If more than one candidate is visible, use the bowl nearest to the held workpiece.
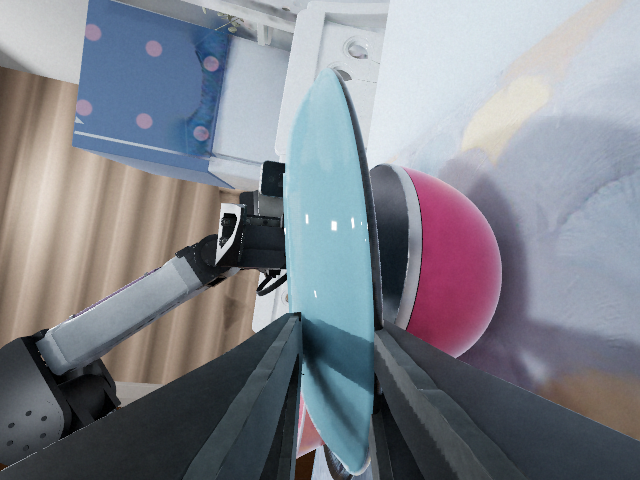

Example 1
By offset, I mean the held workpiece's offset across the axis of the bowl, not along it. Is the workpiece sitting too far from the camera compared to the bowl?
No

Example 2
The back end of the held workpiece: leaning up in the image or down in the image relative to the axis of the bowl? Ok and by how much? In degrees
down, 12°

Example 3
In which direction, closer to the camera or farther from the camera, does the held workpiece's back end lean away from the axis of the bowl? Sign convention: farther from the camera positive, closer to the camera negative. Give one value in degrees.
3

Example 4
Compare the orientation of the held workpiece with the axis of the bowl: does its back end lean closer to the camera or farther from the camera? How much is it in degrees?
farther, 3°

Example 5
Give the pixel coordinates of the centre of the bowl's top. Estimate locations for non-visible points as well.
x=357, y=262

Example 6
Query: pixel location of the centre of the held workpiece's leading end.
x=325, y=259

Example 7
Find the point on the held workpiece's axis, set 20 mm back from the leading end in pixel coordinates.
x=290, y=261

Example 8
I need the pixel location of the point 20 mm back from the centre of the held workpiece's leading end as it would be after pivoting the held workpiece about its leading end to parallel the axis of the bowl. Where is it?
x=291, y=253

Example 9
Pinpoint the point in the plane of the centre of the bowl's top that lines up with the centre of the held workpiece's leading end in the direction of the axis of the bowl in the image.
x=361, y=264
